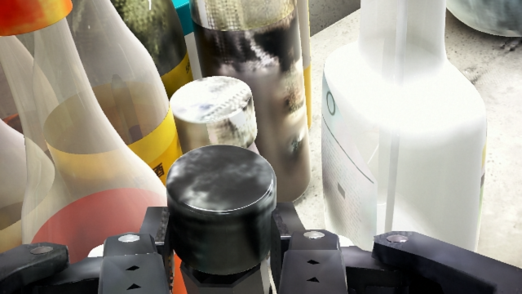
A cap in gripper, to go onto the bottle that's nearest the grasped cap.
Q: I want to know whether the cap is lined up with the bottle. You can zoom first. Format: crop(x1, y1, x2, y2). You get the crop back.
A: crop(150, 114, 330, 294)
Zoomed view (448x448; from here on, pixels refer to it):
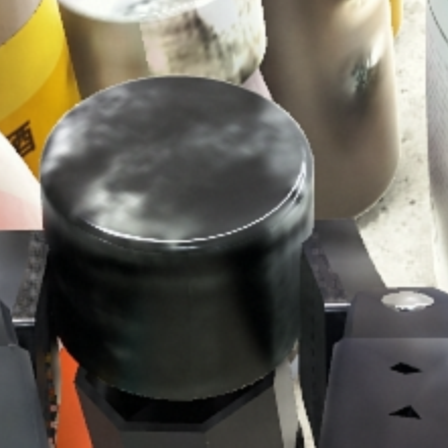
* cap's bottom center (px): (180, 300)
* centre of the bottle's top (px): (180, 351)
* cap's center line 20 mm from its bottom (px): (176, 182)
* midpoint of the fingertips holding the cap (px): (179, 296)
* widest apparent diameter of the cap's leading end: 259 px
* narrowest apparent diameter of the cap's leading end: 187 px
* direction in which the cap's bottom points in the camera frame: [-0.01, 0.80, 0.60]
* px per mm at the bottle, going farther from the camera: 5.6
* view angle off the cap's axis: 45°
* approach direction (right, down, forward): [0.11, 0.79, 0.61]
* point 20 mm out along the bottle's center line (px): (155, 242)
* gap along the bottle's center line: 8.7 mm
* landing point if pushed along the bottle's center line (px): (190, 346)
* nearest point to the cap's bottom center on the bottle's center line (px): (169, 305)

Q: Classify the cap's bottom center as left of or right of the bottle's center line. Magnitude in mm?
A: right, 1.5 mm

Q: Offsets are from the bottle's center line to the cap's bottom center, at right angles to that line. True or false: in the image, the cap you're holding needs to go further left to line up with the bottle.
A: True

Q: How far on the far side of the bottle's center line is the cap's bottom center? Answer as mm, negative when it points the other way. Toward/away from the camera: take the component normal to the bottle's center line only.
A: 0.4

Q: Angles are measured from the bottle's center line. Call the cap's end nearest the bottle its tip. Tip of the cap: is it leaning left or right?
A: Left.
